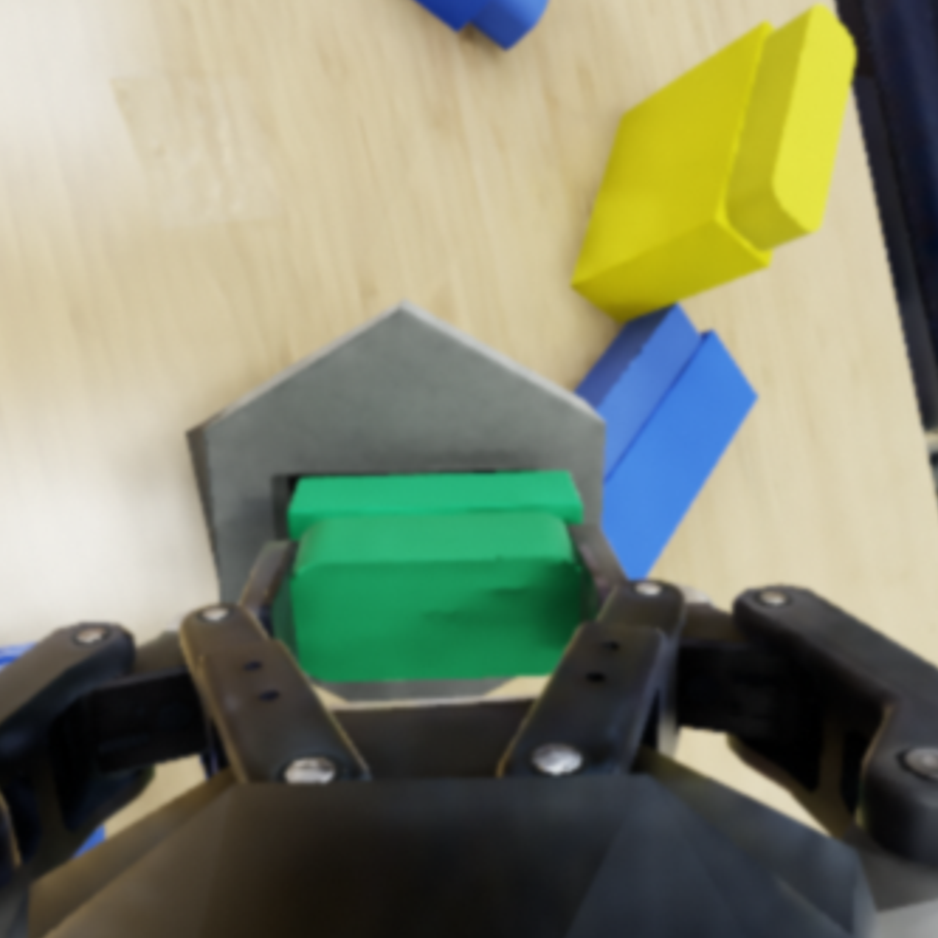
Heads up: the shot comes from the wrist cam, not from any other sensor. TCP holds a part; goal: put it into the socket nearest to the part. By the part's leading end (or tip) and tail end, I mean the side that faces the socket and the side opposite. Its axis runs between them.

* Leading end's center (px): (435, 534)
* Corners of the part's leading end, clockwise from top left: (297, 477), (569, 470), (564, 588), (308, 595)
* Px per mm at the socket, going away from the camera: 3.8
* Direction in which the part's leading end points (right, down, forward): [-0.02, -0.41, 0.91]
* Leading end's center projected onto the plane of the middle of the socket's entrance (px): (435, 525)
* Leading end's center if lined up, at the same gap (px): (407, 546)
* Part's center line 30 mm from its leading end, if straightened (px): (436, 582)
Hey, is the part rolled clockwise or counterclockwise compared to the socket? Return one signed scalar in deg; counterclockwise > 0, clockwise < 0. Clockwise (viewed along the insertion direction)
0
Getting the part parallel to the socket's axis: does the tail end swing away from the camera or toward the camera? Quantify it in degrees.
Toward, 7°
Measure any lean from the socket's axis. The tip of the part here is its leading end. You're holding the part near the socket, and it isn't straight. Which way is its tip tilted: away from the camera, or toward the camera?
toward
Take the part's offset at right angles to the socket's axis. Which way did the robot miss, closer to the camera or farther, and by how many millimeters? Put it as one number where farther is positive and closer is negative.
-3.3 mm
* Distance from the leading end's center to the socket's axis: 7.4 mm
